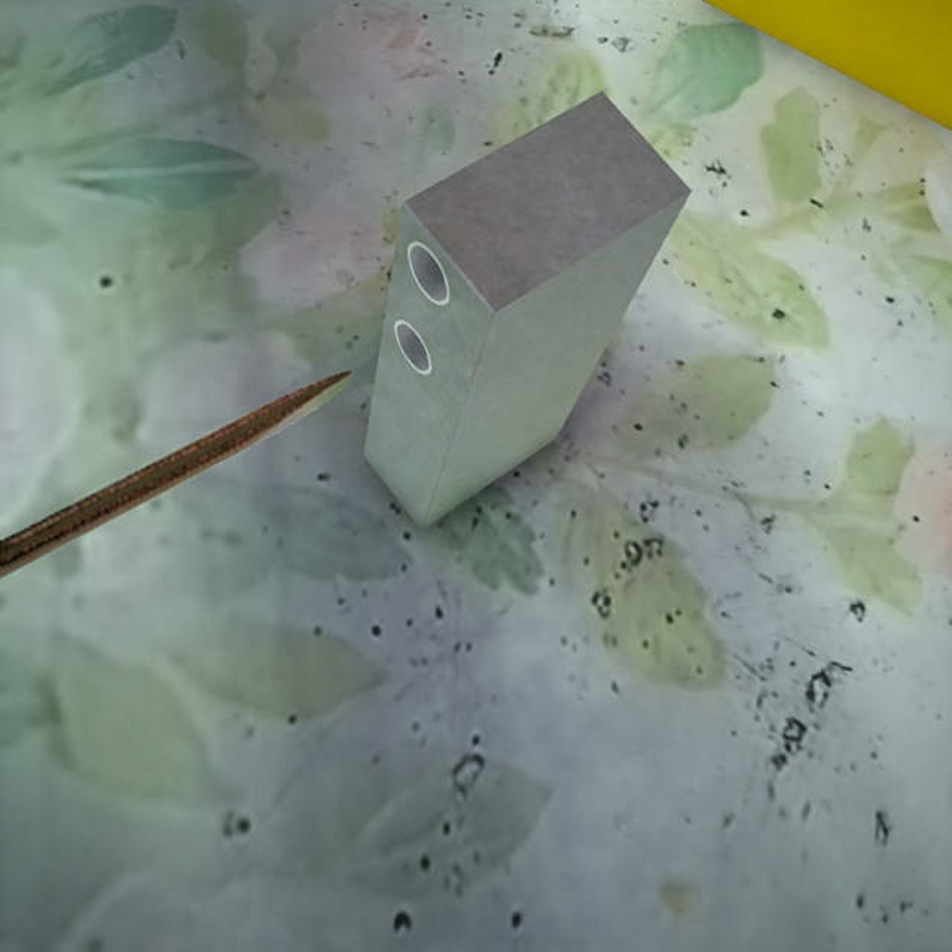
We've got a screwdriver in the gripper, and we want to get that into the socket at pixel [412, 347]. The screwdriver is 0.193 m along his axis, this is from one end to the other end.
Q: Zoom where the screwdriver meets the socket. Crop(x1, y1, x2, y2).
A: crop(150, 150, 550, 550)
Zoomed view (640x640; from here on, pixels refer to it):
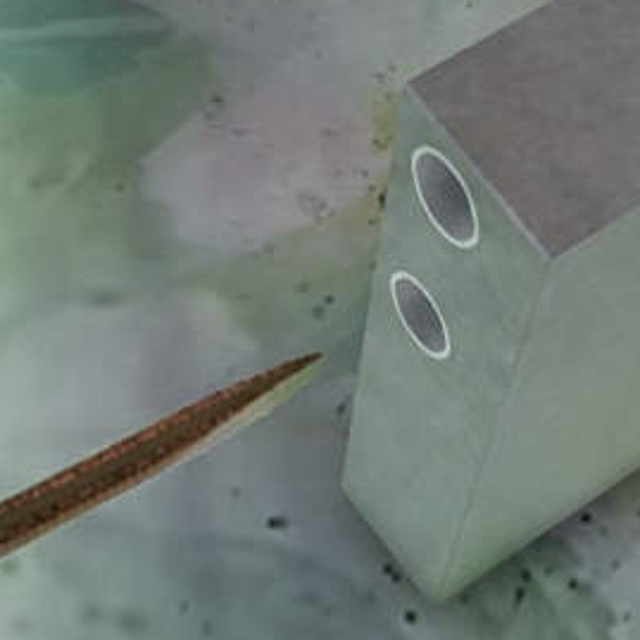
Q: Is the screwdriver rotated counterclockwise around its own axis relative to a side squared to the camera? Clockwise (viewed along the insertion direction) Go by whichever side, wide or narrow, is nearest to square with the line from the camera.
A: yes
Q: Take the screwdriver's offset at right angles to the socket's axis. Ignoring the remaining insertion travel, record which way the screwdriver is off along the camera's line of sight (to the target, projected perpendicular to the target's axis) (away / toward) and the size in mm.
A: Toward, 9.1 mm
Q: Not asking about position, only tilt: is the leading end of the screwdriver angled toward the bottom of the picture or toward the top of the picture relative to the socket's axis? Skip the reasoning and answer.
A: down
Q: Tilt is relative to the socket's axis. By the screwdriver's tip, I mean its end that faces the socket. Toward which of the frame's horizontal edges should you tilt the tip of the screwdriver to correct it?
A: Toward the top edge
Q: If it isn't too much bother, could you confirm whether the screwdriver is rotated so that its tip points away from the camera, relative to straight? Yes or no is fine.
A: Yes
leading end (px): (318, 364)
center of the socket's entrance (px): (420, 315)
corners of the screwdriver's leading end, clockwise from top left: (317, 348), (323, 356), (318, 379), (312, 372)
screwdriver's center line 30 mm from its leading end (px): (71, 492)
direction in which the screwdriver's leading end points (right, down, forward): [0.80, -0.47, 0.38]
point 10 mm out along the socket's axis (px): (350, 358)
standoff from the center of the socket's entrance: 16.4 mm
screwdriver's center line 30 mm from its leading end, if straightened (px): (79, 510)
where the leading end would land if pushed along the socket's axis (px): (438, 291)
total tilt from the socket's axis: 4°
